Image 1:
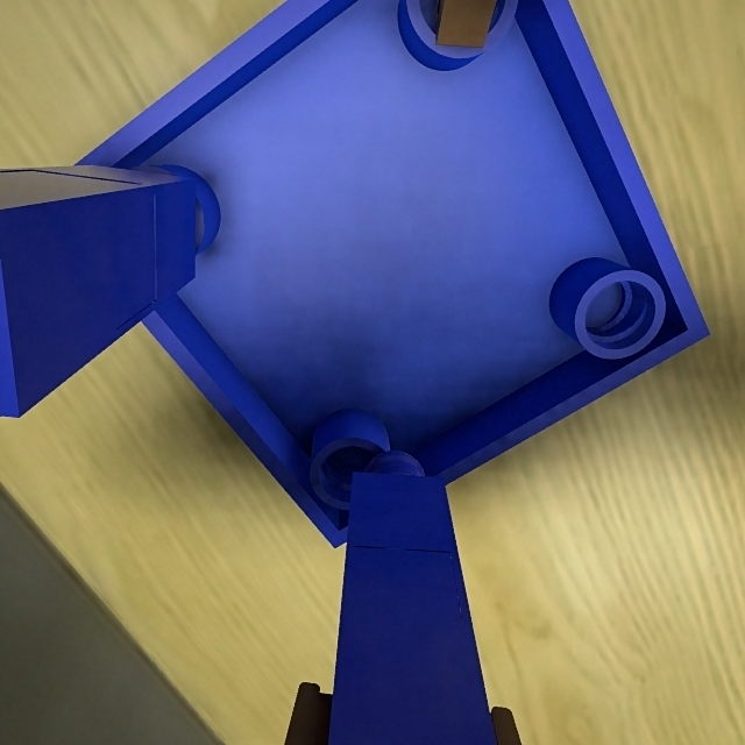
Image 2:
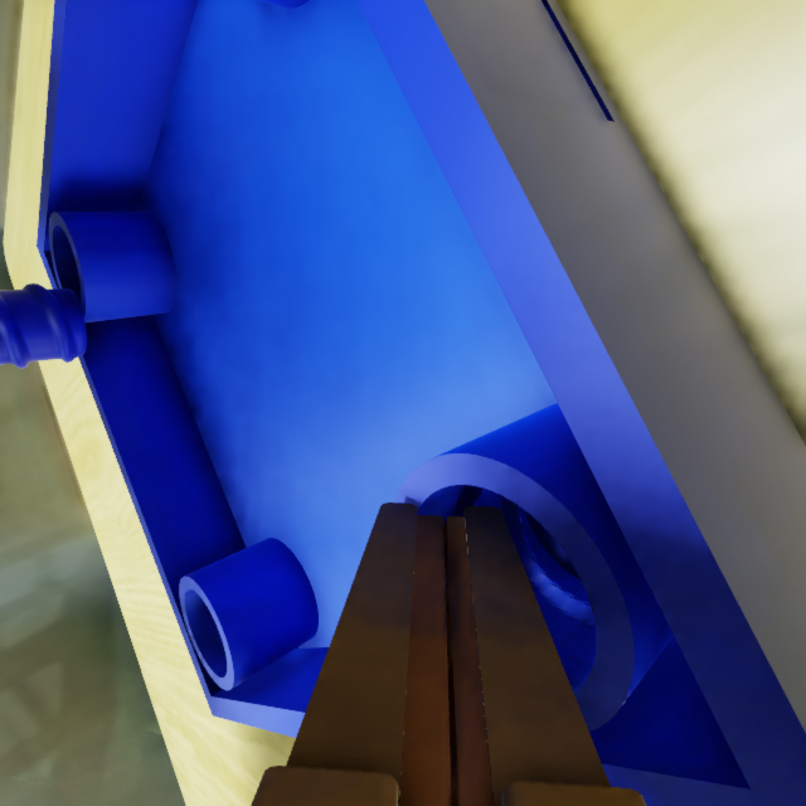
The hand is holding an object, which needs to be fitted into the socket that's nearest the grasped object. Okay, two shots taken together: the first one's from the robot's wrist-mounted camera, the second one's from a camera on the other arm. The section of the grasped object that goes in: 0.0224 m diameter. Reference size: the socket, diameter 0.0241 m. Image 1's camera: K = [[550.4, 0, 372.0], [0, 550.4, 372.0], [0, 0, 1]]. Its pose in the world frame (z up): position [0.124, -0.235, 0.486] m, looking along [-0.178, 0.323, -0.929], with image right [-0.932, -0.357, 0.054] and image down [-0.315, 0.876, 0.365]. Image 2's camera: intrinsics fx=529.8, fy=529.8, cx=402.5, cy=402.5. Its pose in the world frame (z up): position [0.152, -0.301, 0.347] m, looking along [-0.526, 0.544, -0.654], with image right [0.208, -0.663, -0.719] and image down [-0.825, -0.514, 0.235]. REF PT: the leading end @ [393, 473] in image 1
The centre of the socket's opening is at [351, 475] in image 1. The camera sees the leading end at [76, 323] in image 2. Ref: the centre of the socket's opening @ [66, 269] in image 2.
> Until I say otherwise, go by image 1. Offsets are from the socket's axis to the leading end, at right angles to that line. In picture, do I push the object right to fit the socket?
No

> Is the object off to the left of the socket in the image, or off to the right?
It's off to the right.

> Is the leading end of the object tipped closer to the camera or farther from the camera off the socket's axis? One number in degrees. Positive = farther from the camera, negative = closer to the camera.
1

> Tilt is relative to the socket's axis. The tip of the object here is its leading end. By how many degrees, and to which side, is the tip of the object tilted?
4° to the right

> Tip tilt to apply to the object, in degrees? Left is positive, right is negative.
+4°
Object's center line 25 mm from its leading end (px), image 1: [395, 513]
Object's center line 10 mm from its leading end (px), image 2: [36, 325]
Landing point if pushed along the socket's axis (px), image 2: [79, 322]
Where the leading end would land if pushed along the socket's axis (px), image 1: [393, 472]

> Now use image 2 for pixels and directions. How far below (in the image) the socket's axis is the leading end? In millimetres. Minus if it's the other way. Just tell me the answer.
15.7

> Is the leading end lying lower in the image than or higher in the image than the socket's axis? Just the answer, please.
Lower
